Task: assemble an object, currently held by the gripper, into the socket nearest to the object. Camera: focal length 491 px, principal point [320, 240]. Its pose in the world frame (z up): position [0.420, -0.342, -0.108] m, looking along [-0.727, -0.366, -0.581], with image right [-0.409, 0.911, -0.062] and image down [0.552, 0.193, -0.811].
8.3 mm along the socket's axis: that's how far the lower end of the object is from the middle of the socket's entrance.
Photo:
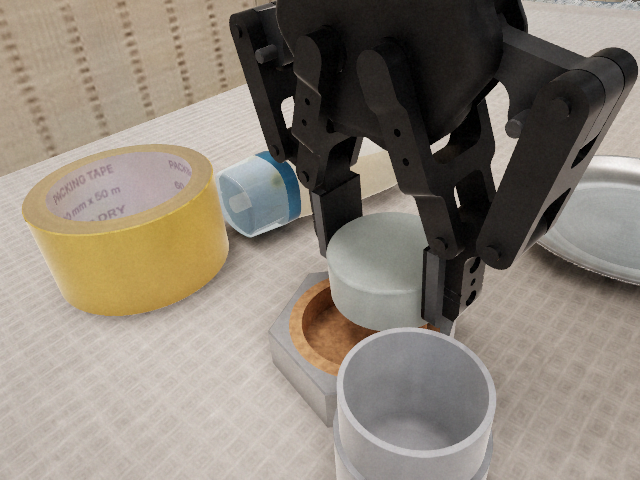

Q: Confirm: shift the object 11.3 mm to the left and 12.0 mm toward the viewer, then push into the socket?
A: Not yet. Tilt the object's tail end 2° to the right and 3° away from the viewer, pivoting on its leading end. Then make that move, and push it straight in.
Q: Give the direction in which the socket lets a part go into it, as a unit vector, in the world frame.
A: [0.00, 0.00, -1.00]
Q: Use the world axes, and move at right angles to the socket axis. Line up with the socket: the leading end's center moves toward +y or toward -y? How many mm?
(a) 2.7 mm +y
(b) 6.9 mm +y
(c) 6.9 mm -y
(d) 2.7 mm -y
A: c
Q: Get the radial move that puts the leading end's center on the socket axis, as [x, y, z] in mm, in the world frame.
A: [15.0, -6.9, 0.0]
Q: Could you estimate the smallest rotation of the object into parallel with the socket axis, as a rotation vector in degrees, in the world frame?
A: [-1, -4, 0]
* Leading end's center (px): [390, 286]
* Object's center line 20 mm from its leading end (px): [389, 251]
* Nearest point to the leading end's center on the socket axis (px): [363, 305]
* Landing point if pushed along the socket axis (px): [389, 300]
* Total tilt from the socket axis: 4°
